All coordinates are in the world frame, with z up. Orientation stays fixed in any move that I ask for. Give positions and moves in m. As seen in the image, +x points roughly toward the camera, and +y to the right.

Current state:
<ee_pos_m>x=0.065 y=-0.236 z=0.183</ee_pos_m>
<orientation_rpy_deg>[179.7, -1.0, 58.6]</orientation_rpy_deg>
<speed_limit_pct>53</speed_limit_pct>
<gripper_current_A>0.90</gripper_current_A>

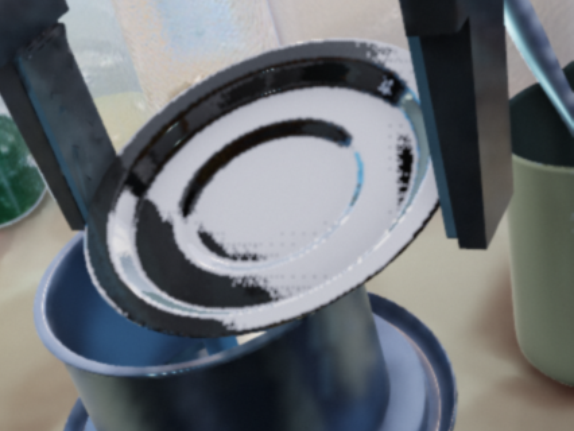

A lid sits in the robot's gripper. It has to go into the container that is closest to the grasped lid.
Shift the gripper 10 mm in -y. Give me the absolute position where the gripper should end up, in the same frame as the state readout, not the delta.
x=0.065 y=-0.246 z=0.183
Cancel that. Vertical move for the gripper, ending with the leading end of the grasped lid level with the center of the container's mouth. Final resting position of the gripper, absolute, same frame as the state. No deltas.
x=0.065 y=-0.236 z=0.171
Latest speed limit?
53%
